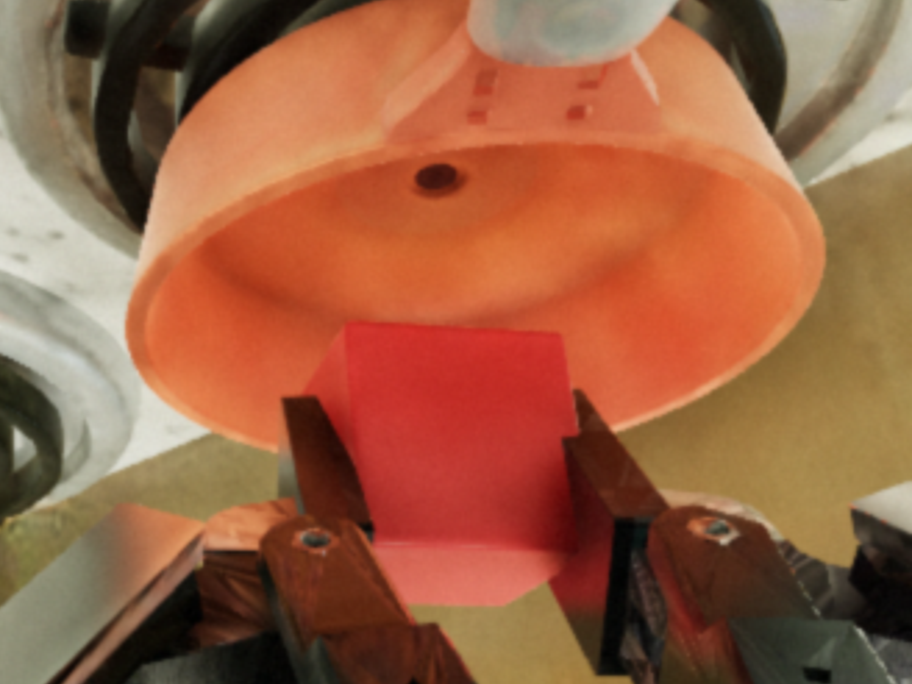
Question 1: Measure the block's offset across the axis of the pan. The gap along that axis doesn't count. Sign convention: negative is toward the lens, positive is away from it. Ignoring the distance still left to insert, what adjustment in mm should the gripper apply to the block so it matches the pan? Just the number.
-6.9
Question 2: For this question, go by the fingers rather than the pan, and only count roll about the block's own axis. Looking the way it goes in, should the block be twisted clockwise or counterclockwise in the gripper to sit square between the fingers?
It should be twisted counterclockwise in the gripper.
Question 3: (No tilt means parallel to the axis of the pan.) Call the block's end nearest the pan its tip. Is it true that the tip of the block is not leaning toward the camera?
No
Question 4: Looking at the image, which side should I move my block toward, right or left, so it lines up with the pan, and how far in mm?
Right, 5.8 mm
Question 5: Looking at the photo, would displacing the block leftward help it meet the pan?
No
